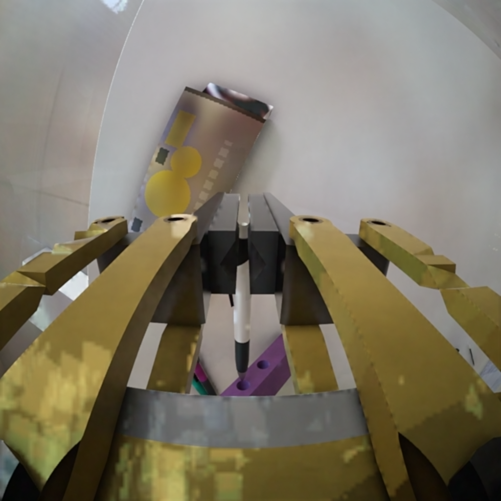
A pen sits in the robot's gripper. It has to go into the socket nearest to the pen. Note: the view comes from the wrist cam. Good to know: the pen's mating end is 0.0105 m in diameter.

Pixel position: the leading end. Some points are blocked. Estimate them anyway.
(242, 380)

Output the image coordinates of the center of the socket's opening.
(243, 385)

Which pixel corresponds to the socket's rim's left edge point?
(236, 386)

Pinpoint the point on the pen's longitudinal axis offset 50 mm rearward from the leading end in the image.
(242, 341)

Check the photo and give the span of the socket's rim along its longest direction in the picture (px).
14 px

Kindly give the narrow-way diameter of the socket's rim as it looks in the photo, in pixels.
10 px

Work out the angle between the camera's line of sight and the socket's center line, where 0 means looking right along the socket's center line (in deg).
39.9°

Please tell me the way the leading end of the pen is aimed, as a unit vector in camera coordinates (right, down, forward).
[-0.03, 0.89, 0.45]

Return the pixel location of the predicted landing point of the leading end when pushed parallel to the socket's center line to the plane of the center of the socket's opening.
(242, 385)

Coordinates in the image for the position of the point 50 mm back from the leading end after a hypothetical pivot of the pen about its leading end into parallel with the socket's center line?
(234, 336)

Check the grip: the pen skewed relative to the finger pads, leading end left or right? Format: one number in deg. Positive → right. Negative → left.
-0.4

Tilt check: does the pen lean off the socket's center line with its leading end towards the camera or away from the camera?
Away

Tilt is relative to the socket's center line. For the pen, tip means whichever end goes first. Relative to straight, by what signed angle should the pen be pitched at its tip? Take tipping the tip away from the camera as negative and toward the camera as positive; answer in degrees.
+7.7°

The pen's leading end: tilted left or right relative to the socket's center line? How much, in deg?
Left, 5.8°

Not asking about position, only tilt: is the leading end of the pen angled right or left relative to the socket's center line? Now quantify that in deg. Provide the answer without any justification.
Left, 5.8°
